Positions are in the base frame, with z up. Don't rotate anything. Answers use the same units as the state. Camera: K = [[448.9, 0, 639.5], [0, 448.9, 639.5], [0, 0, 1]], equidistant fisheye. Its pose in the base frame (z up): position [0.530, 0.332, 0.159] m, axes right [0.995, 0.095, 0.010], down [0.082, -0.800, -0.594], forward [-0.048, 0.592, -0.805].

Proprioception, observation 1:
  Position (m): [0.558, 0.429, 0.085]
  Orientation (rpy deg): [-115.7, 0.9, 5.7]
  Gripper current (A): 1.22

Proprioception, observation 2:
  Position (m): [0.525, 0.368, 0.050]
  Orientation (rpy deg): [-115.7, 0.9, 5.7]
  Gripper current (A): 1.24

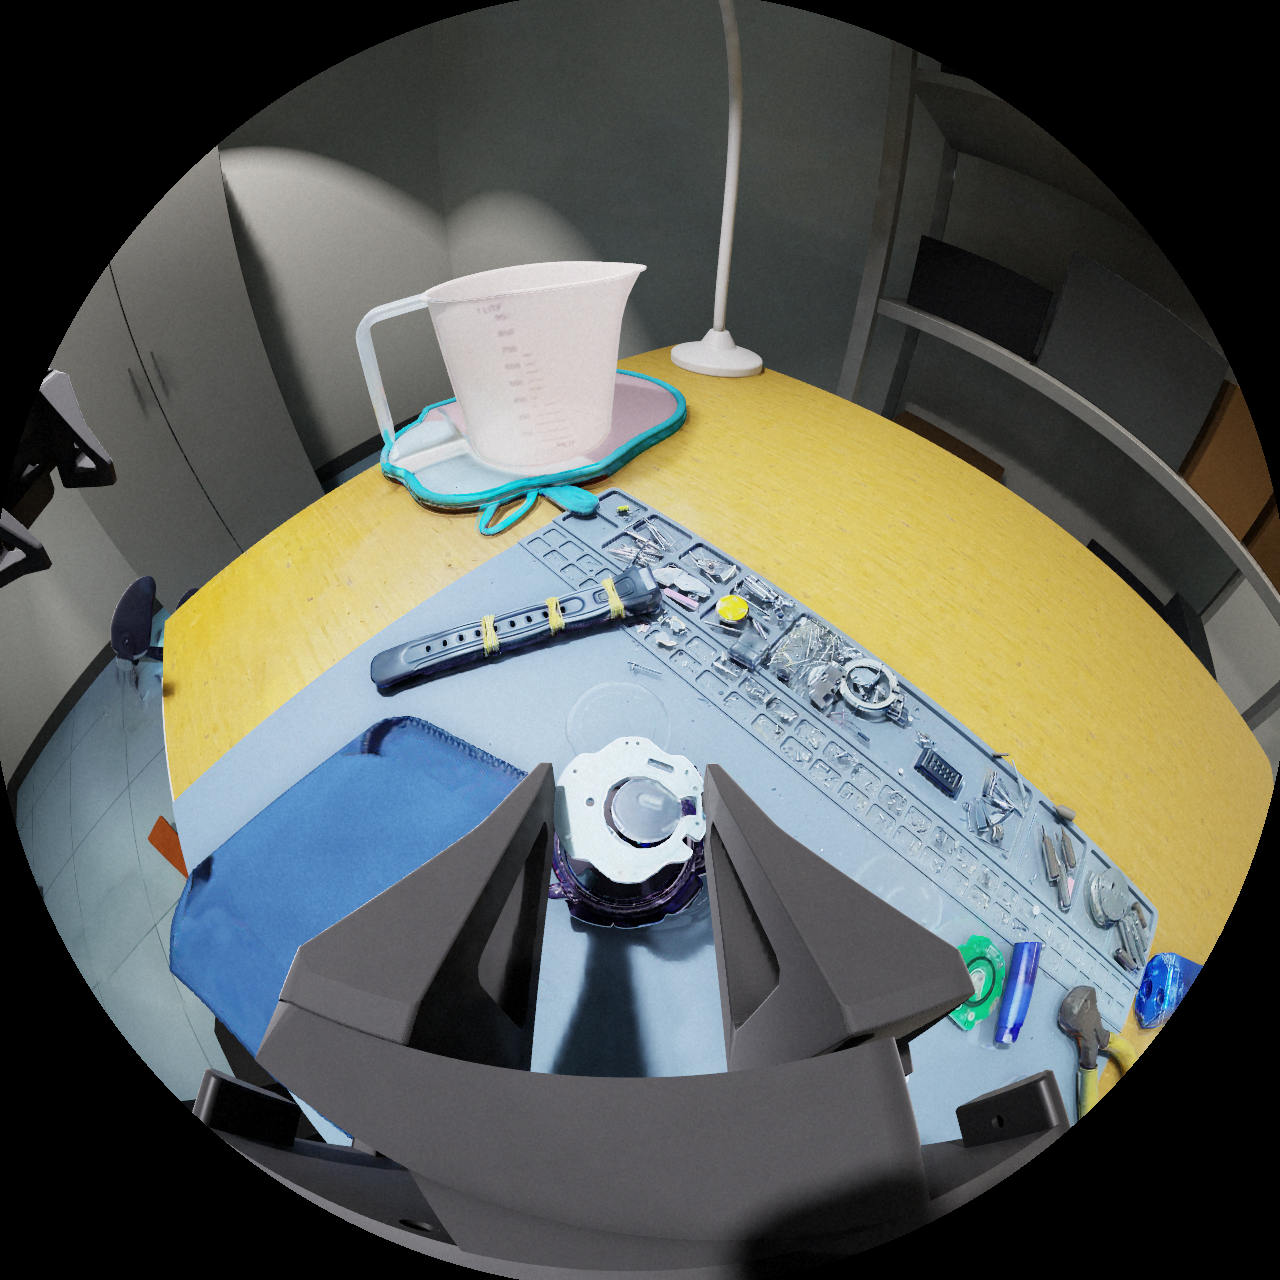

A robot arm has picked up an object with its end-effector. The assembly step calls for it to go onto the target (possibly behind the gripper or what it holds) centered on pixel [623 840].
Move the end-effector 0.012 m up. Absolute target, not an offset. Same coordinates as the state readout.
[0.525, 0.368, 0.062]

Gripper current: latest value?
1.24 A

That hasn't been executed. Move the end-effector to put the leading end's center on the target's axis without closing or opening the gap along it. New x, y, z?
[0.523, 0.366, 0.050]
